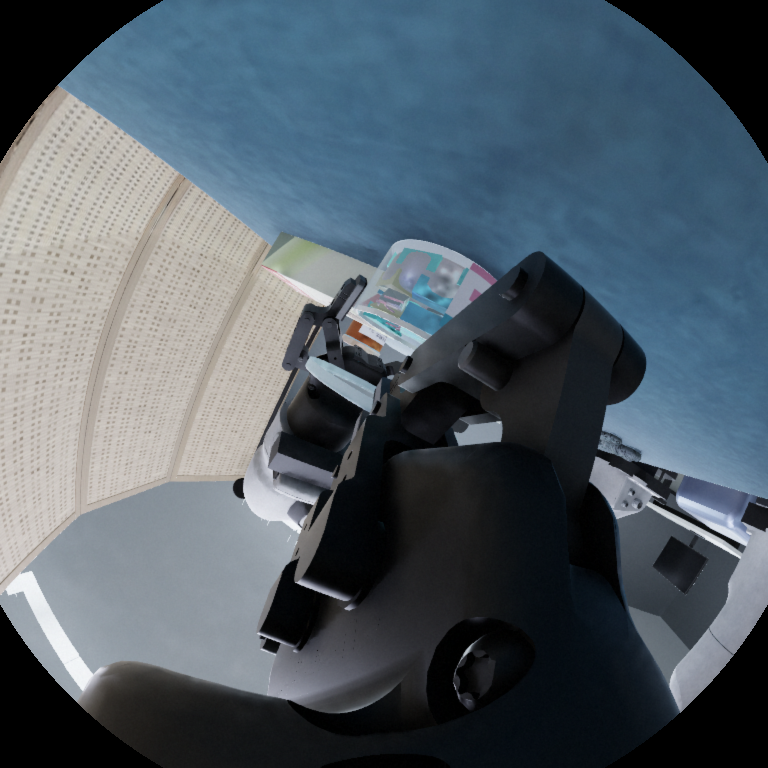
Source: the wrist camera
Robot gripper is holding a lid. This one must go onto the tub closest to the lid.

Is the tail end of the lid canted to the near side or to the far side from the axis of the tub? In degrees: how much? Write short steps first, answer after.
If it were straight, the lid would be seen about 95° from end-on
It's seen about 94° from end-on
Its tail end leans 95 - 94 = 1° to the near side, so its leading end points to the far side
So: near side, 1°
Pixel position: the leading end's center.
[384, 396]
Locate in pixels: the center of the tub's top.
[414, 343]
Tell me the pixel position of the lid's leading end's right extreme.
[456, 436]
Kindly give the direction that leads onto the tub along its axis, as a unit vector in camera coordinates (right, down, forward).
[0.48, -0.88, -0.05]
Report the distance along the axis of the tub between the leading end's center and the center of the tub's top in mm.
40.2 mm
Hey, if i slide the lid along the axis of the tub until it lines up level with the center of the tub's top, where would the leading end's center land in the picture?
[416, 338]
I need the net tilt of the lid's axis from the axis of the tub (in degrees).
1°
